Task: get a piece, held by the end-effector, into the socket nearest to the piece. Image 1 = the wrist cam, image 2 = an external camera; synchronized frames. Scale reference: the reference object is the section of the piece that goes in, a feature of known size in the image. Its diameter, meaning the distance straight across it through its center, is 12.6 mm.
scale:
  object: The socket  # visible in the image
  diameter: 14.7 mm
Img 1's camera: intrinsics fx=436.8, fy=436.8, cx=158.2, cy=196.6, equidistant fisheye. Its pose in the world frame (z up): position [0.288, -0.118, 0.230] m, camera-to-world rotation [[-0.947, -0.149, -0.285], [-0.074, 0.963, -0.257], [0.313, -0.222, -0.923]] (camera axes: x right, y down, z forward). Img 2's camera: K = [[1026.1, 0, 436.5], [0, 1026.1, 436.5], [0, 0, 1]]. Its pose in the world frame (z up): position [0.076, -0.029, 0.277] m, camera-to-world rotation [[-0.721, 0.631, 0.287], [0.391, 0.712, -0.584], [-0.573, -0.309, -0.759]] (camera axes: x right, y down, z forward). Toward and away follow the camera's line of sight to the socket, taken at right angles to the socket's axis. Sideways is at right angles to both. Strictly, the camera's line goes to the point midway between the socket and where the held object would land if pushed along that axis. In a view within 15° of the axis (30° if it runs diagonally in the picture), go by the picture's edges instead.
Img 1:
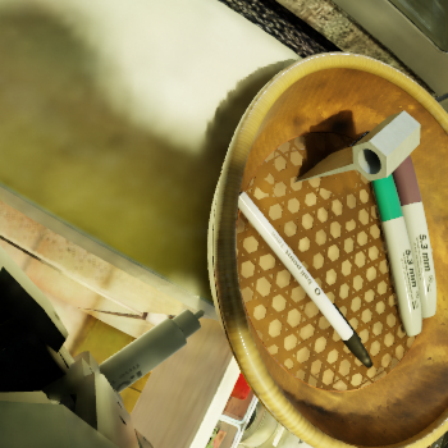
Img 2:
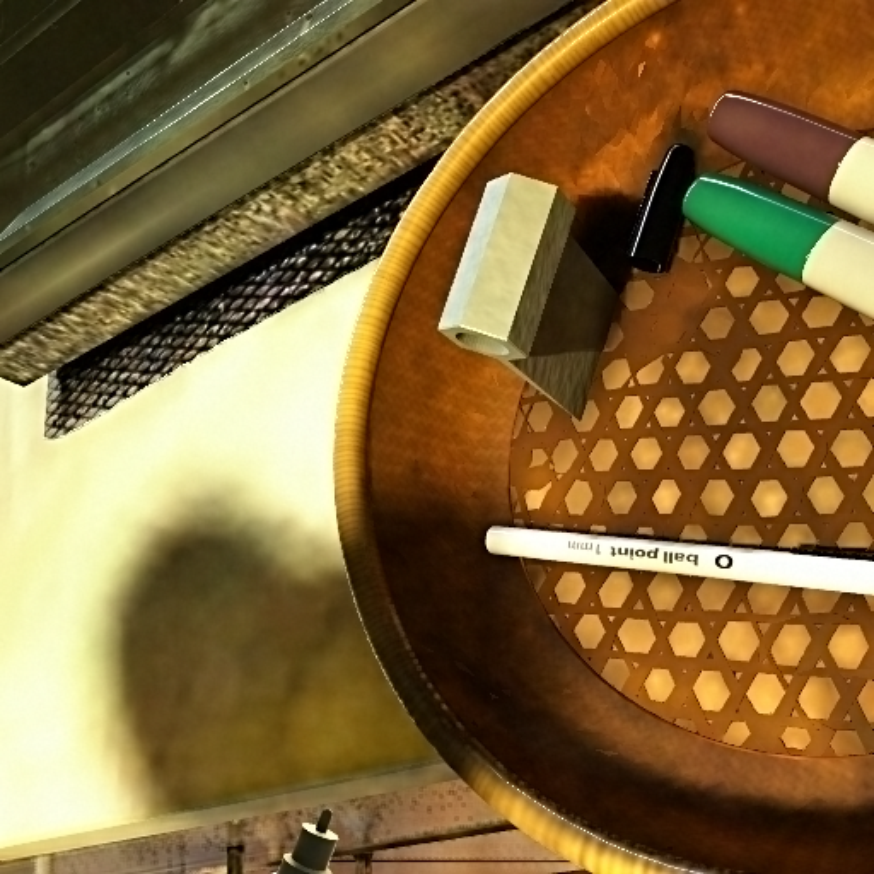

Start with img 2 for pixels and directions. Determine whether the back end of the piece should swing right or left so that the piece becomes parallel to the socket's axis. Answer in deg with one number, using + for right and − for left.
2.8

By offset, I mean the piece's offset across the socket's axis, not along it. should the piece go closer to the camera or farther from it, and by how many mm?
farther from the camera, 3.9 mm

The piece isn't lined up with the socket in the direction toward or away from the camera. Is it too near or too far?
Too near
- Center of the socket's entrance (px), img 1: (369, 161)
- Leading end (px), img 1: (203, 310)
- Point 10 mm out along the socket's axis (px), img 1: (359, 170)
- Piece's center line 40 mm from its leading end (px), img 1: (115, 372)
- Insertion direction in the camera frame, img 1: [0.78, -0.49, 0.38]
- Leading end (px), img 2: (328, 809)
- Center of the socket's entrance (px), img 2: (482, 344)
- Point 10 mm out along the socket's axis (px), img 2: (470, 380)
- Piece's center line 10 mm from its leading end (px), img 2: (312, 850)
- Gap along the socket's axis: 120.3 mm
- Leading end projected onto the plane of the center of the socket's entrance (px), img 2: (485, 341)
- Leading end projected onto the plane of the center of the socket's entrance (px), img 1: (375, 165)

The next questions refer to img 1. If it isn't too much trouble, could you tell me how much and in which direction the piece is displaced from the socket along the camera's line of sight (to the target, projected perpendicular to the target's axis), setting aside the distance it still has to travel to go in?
1.9 mm toward the camera

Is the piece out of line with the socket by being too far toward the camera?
Yes
